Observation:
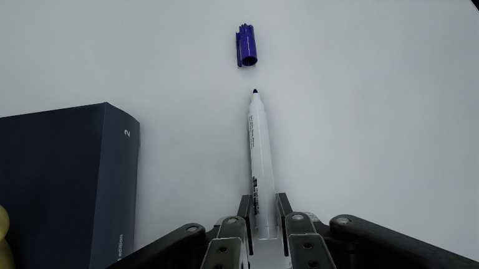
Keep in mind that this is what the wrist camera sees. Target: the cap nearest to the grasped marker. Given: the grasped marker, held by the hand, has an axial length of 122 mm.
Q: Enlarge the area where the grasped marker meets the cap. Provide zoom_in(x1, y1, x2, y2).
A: zoom_in(210, 40, 310, 140)
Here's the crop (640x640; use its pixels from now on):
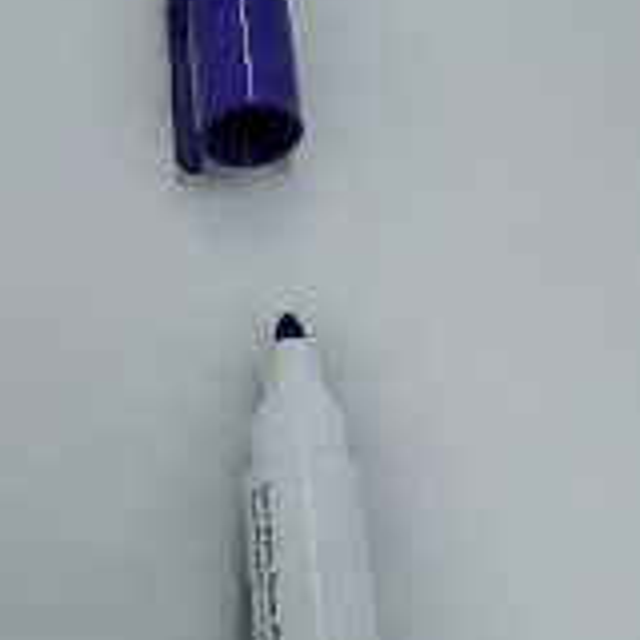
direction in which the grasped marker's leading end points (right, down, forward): [-0.03, -0.87, 0.49]
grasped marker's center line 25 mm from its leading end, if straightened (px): [304, 476]
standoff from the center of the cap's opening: 28.0 mm

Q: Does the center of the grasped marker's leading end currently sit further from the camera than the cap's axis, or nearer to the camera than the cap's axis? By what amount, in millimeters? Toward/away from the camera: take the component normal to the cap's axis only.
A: 3.3 mm further

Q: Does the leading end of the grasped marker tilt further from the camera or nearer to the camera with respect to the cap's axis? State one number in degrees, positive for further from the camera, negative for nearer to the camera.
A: 12

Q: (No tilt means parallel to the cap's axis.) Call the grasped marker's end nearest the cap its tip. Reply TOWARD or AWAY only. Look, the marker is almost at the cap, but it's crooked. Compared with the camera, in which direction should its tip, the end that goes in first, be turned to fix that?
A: TOWARD
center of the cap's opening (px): [250, 136]

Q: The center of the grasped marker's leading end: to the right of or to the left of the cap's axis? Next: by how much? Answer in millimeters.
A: 2.7 mm right
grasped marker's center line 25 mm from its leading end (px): [300, 458]
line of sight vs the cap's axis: 53°
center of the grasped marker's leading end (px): [287, 314]
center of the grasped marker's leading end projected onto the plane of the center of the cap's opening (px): [270, 148]
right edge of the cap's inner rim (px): [296, 130]
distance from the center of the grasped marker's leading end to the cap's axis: 4.3 mm
